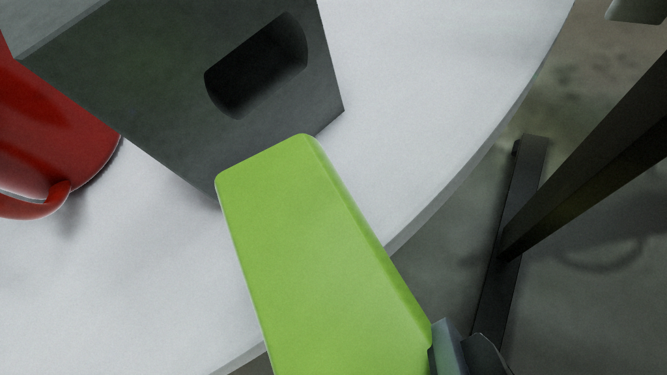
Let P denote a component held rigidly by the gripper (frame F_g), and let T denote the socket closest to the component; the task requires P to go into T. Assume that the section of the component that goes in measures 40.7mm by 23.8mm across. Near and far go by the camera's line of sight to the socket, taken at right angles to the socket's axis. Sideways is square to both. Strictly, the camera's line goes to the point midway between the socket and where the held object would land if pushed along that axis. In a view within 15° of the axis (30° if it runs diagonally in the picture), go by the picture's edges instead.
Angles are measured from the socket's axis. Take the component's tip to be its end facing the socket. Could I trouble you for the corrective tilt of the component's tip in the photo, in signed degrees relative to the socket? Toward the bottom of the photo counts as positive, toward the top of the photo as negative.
+16°

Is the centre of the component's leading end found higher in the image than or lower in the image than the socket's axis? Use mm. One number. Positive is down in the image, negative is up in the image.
22.8

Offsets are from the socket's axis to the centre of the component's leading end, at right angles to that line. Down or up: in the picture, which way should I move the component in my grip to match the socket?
up

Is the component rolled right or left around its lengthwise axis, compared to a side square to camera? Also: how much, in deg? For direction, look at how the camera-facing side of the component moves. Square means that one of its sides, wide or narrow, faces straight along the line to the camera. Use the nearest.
7° left

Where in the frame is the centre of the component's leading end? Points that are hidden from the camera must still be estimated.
(270, 167)

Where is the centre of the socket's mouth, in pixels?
(261, 69)

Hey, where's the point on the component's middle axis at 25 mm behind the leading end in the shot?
(299, 231)

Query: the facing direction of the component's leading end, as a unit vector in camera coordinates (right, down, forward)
[-0.43, -0.82, 0.37]

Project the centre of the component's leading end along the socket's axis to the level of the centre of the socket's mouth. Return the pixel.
(227, 121)

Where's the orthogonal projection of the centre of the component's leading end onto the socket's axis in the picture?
(310, 112)
